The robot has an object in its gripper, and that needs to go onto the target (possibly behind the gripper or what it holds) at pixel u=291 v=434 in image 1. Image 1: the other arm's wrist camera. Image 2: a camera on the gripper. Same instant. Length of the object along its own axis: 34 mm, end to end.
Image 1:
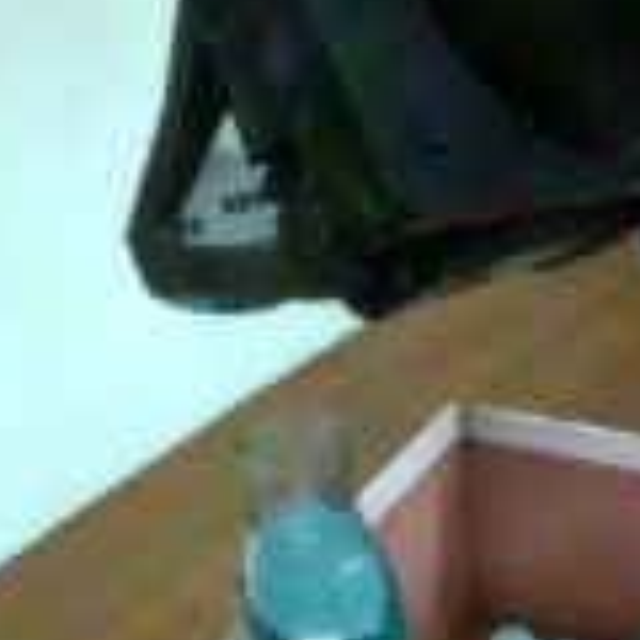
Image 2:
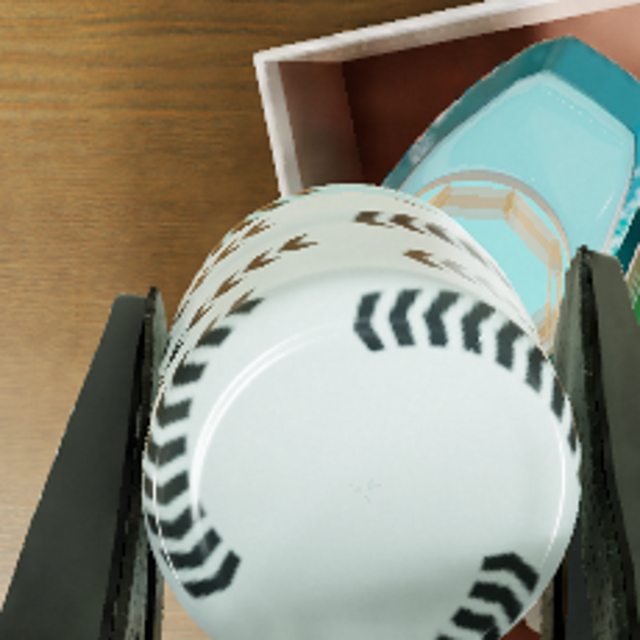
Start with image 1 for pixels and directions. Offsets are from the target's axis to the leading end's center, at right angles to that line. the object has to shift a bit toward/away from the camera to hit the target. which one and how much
away, 2.9 mm
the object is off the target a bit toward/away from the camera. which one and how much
toward, 2.9 mm
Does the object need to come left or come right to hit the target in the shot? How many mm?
Right, 9.1 mm
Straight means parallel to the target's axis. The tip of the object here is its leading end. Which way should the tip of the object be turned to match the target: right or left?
Right
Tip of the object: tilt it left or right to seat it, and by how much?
Right by 11°
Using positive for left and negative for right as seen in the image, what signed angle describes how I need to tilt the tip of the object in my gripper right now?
-11°
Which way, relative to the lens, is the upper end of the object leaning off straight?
Away from the lens
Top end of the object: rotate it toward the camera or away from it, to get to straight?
Toward
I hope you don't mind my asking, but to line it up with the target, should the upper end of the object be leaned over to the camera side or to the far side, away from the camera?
Camera side
